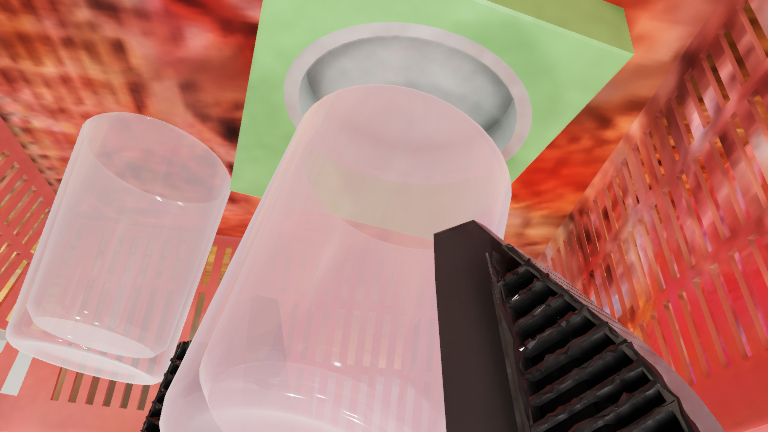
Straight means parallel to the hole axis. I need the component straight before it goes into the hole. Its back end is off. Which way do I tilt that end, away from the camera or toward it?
Away from the camera.
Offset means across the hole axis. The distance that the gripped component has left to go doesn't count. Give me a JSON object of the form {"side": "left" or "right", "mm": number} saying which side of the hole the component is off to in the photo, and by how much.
{"side": "left", "mm": 1}
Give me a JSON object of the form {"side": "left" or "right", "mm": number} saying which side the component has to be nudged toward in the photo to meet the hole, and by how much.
{"side": "right", "mm": 1}
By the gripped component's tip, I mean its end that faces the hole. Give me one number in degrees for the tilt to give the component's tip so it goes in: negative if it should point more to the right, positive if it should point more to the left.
+8°
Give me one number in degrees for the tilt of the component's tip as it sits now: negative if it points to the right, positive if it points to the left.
-8°
